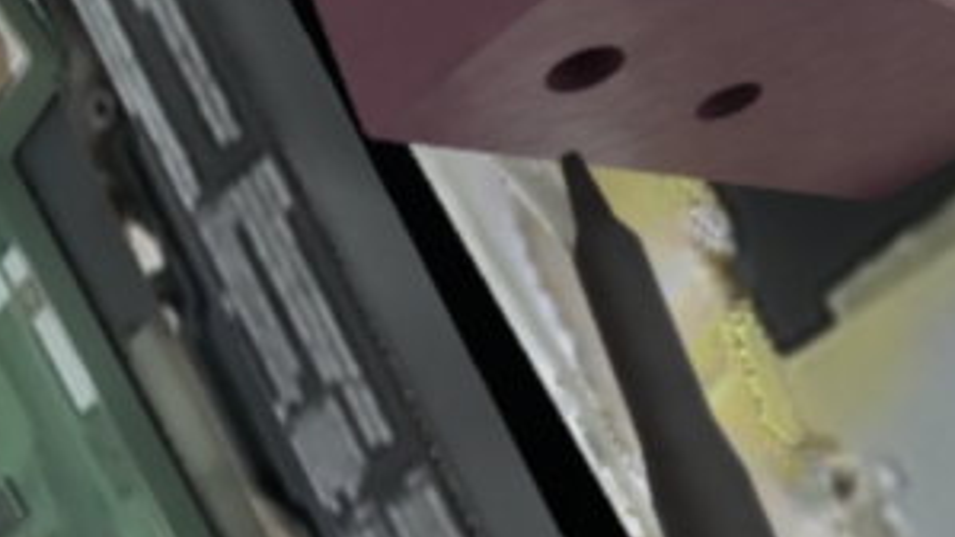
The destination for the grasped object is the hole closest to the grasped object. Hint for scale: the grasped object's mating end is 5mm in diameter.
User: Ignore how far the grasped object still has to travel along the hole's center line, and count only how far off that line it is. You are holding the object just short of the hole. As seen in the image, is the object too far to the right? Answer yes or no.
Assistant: No

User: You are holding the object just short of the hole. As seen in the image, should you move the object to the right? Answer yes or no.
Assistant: Yes

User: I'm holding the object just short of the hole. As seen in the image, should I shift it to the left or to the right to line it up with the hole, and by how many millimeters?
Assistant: To the right, 3 mm

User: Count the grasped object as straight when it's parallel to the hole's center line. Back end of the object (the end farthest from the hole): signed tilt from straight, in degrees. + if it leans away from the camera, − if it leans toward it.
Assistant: -8°
